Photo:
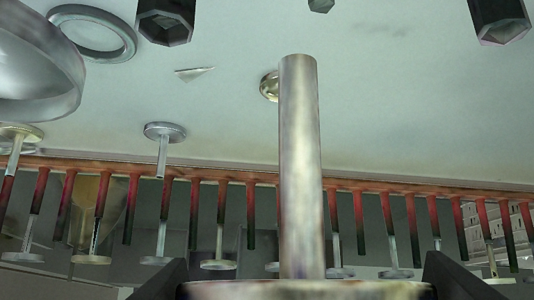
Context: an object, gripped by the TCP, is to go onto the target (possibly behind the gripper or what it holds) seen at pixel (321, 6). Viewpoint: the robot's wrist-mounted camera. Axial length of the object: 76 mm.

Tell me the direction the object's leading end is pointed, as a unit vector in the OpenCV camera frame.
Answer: [0.00, -0.94, 0.34]
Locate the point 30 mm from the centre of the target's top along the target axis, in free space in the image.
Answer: (322, 85)
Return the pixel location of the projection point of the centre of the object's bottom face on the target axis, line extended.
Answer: (322, 63)
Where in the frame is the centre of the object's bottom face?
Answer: (297, 64)
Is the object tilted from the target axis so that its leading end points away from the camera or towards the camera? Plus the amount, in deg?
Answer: 1° towards
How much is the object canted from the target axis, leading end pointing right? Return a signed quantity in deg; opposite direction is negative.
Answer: -1
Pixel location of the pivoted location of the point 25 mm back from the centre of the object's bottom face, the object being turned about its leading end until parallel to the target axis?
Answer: (297, 136)
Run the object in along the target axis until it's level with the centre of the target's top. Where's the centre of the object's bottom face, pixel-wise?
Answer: (297, 7)
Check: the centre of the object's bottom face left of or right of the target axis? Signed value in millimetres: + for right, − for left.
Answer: -8
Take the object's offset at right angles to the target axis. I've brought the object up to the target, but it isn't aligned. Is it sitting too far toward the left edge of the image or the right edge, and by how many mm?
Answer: The left edge, 8 mm
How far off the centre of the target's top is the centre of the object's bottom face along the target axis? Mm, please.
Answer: 22 mm
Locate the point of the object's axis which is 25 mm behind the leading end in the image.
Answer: (299, 137)
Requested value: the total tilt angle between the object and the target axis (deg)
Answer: 2
